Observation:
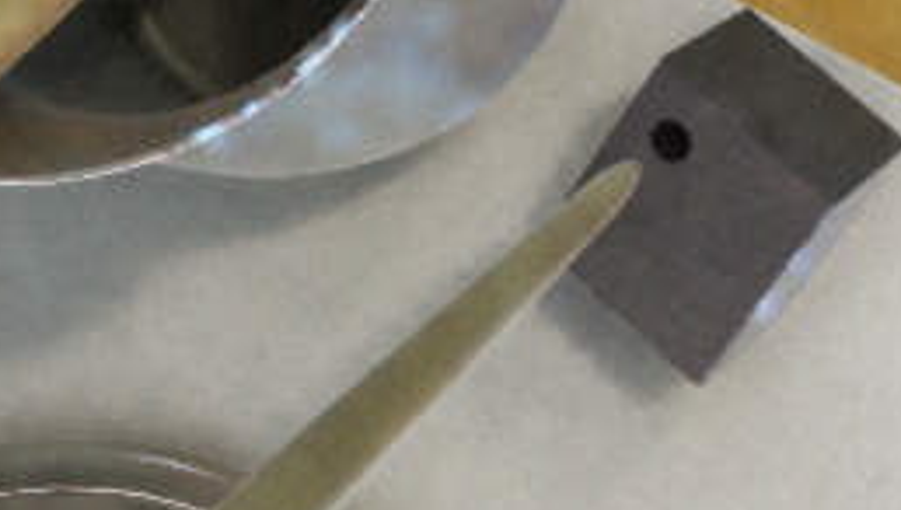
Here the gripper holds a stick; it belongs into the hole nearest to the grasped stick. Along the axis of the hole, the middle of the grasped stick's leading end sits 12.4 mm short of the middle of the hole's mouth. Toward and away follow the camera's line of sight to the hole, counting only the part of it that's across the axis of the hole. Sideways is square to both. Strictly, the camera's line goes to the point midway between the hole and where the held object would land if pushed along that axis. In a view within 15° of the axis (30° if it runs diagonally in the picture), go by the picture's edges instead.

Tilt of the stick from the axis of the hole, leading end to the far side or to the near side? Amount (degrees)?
Far side, 20°
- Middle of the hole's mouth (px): [670, 141]
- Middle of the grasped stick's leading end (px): [632, 168]
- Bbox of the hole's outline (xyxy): [650, 119, 690, 162]
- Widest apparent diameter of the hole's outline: 45 px
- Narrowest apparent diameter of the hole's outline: 38 px
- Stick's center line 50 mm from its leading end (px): [558, 240]
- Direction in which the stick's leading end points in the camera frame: [0.09, -0.03, 1.00]
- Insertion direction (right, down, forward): [0.40, -0.19, 0.90]
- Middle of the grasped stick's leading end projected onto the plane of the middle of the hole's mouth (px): [673, 141]
